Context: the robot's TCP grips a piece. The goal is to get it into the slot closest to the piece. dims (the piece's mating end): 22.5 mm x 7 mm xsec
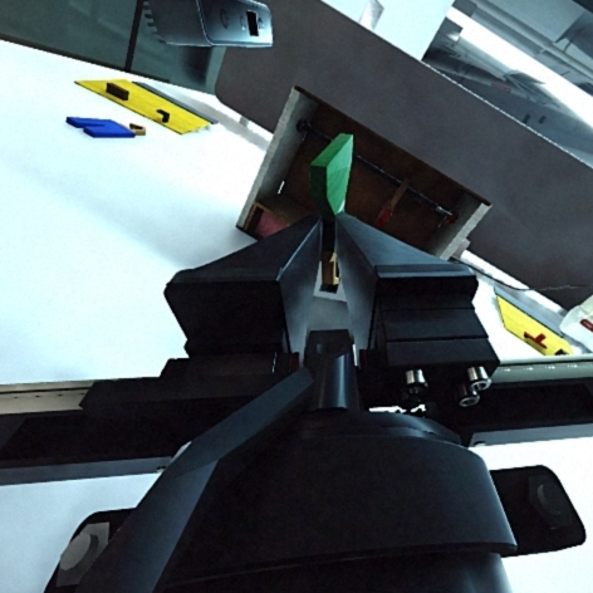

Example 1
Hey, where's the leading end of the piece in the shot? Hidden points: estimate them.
(333, 282)

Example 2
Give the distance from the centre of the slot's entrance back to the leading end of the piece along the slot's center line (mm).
5.8 mm

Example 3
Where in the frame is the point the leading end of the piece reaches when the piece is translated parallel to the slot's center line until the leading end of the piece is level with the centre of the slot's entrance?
(333, 289)

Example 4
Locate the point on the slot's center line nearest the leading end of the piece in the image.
(333, 270)

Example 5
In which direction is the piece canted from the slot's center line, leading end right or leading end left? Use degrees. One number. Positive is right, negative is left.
0

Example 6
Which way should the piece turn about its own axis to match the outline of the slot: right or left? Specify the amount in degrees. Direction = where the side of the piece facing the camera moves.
right, 2°

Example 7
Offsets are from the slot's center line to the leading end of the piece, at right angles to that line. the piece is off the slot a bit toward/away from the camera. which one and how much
toward, 11.2 mm

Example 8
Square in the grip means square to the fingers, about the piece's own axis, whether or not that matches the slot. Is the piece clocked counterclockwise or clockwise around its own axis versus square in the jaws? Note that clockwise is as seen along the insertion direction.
clockwise

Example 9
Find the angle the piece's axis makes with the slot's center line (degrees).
1°
